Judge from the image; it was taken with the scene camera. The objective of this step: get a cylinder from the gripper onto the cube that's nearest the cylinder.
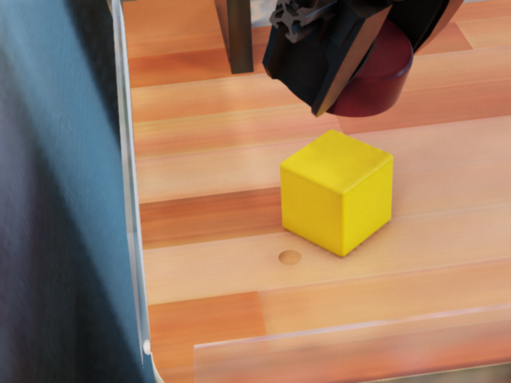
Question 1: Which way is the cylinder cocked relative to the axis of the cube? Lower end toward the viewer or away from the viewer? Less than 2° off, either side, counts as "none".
away
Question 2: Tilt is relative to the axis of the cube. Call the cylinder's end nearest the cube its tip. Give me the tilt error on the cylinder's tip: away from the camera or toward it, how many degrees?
Away from the camera, 7.9°
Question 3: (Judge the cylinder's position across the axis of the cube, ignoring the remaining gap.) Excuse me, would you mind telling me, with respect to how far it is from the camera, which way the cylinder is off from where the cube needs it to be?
Too near the camera
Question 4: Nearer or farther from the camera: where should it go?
farther
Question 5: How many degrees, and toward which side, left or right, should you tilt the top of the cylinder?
14.1 degrees, left
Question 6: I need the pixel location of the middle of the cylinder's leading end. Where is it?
[339, 78]
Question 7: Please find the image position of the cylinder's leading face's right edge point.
[399, 89]
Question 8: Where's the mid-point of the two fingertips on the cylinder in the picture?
[339, 64]
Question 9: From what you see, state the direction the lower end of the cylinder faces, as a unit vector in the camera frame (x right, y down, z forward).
[-0.19, 0.70, 0.69]
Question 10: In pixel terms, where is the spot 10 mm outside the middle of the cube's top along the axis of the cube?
[336, 134]
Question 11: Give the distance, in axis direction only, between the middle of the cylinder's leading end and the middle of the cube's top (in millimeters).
33 mm
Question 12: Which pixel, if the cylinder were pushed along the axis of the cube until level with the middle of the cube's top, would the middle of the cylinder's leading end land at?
[339, 161]
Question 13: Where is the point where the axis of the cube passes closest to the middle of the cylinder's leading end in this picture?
[335, 75]
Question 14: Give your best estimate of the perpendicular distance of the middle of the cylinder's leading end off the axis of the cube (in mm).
2 mm
